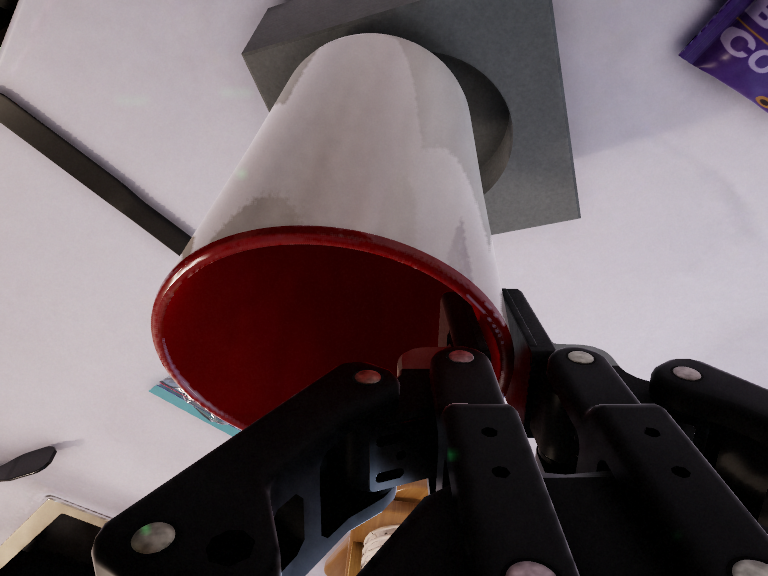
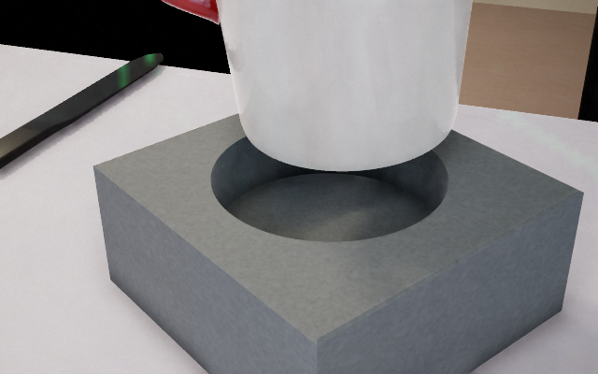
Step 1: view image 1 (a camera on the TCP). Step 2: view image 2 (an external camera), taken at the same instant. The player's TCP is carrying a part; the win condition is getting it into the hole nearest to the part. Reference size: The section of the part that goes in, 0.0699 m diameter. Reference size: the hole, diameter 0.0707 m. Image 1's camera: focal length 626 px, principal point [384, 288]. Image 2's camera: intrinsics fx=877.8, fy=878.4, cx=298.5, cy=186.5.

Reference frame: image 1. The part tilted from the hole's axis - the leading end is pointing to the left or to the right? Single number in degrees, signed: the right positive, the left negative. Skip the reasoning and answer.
0
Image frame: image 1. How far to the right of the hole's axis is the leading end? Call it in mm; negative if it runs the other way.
-16.5
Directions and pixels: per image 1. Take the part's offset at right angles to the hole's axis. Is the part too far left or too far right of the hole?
left
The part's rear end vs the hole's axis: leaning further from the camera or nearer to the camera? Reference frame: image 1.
further
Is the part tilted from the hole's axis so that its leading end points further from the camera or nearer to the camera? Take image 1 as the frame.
nearer
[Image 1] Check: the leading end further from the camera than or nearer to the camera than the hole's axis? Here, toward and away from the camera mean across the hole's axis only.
nearer
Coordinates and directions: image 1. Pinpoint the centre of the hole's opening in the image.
[418, 142]
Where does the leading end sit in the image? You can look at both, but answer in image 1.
[376, 121]
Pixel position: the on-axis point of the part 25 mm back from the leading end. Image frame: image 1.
[368, 163]
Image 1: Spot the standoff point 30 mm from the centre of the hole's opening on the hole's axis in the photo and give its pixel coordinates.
[414, 187]
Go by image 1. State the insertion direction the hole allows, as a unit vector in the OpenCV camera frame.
[0.08, -0.69, 0.72]
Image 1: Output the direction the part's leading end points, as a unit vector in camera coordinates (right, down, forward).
[0.09, -0.73, 0.68]
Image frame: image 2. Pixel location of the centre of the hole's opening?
[329, 173]
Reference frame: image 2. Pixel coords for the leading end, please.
[347, 117]
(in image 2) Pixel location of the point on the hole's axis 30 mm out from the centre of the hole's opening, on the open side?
[330, 81]
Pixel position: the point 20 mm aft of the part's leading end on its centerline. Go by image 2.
[346, 58]
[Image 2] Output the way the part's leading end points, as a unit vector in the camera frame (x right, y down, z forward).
[0.06, 0.84, 0.53]
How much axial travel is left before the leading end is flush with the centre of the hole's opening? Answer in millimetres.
8.9 mm
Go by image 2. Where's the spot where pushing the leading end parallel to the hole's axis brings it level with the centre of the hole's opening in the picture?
[347, 142]
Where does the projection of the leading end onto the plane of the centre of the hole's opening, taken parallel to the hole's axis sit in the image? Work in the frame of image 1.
[378, 109]
